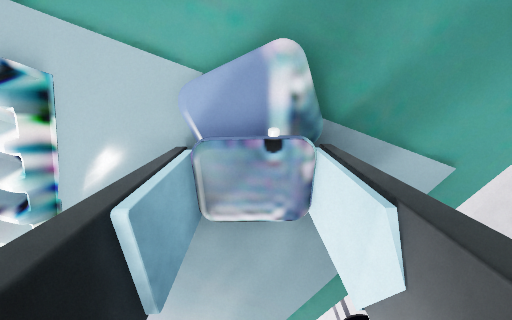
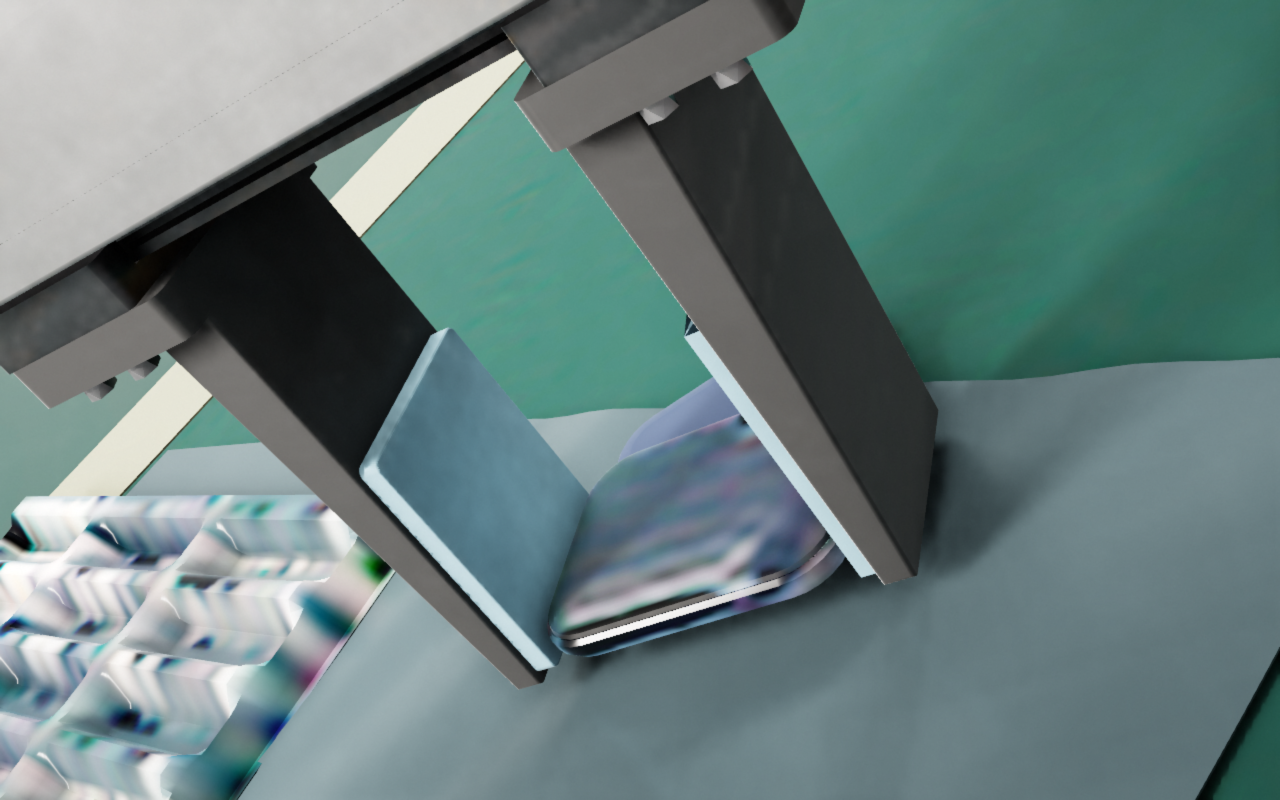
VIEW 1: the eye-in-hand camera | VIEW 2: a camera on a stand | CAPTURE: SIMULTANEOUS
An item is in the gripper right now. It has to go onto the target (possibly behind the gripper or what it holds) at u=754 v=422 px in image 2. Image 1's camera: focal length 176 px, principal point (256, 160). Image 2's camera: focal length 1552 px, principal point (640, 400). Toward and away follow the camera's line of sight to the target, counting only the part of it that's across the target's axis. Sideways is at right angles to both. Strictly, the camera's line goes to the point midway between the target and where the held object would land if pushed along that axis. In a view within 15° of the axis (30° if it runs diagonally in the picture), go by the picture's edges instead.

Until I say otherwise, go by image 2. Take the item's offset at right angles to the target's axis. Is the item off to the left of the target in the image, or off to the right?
It's off to the left.
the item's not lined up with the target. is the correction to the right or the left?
to the right
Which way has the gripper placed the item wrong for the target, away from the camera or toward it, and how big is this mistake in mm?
Toward the camera, 18.5 mm.
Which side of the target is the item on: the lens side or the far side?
the lens side
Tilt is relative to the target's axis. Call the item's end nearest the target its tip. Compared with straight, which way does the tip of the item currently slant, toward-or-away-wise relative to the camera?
Toward the camera
